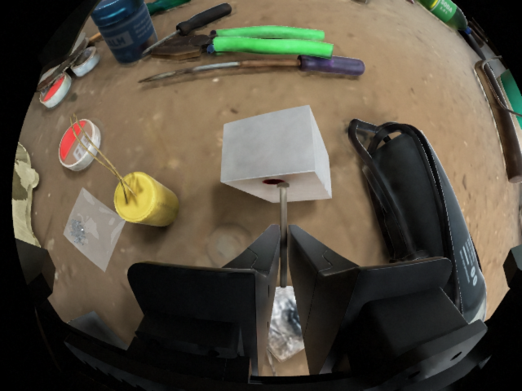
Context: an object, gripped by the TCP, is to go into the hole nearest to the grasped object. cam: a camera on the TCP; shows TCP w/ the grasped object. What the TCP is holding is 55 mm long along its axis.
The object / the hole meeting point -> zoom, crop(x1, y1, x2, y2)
crop(230, 140, 330, 240)
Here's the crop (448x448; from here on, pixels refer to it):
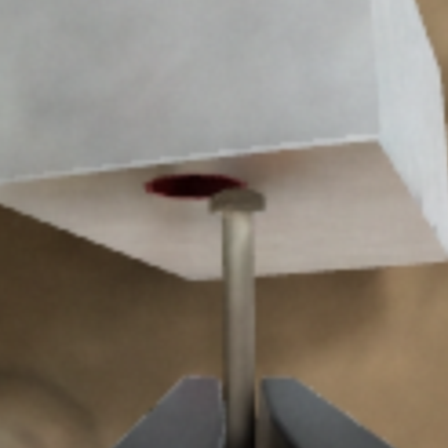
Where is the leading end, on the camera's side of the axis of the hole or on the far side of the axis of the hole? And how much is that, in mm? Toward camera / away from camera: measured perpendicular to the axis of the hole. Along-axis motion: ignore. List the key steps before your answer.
Leading end at [236, 191], hole at [195, 187]
Gap along the axis ≈ 1.8 mm
Pushed straight in, it lands at [236, 176]
Its miss has a component of 9.8 px towards the camera
Scale that way ≈ 2.08 px/mm
Offset = 9.8 / 2.08 = 4.7 mm
Final answer: Camera's side, 4.7 mm
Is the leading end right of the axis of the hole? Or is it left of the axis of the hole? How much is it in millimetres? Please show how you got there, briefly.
Leading end at [236, 191], hole at [195, 187]
Gap along the axis ≈ 1.8 mm
Pushed straight in, it lands at [236, 176]
Its miss has a component of 41.0 px right
Scale that way ≈ 8.18 px/mm
Offset = 41.0 / 8.18 = 5.0 mm
Final answer: Right, 5.0 mm
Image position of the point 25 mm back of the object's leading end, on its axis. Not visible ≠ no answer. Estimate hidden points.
[239, 402]
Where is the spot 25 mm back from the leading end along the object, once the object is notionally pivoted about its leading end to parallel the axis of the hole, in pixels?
[240, 402]
